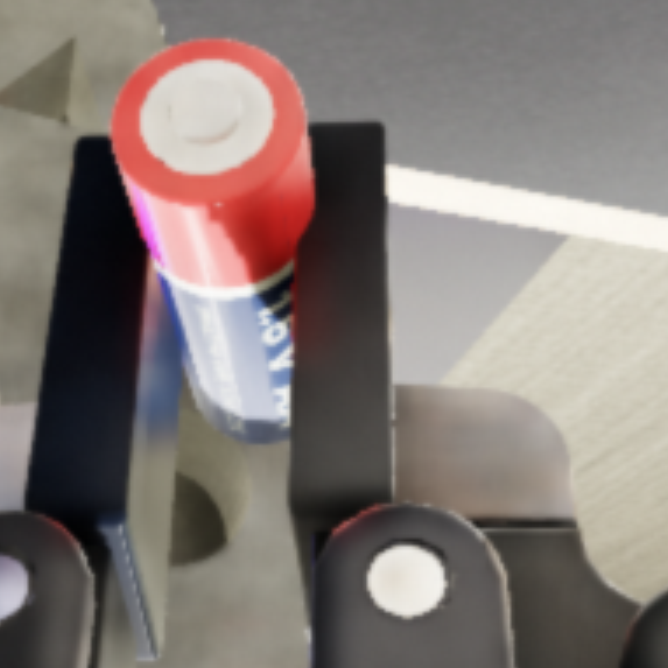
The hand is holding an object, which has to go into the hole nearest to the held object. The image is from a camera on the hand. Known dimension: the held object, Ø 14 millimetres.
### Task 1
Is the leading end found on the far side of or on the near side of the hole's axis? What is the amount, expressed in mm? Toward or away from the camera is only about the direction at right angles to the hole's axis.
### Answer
far side, 3 mm
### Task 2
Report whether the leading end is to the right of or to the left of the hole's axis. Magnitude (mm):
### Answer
right, 5 mm
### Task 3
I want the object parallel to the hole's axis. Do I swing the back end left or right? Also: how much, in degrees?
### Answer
right, 13°
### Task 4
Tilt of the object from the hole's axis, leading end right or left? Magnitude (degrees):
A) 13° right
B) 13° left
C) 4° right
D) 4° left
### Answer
A
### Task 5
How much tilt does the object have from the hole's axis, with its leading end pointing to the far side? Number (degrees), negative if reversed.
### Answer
6
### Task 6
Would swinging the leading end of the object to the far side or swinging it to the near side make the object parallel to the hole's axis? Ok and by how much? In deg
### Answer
near side, 6°
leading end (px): [263, 379]
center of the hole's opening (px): [170, 484]
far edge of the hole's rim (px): [197, 412]
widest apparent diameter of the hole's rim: 164 px
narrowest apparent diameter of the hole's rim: 157 px
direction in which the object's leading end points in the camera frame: [0.08, 0.53, 0.84]
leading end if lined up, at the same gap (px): [201, 390]
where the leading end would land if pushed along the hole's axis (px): [225, 473]
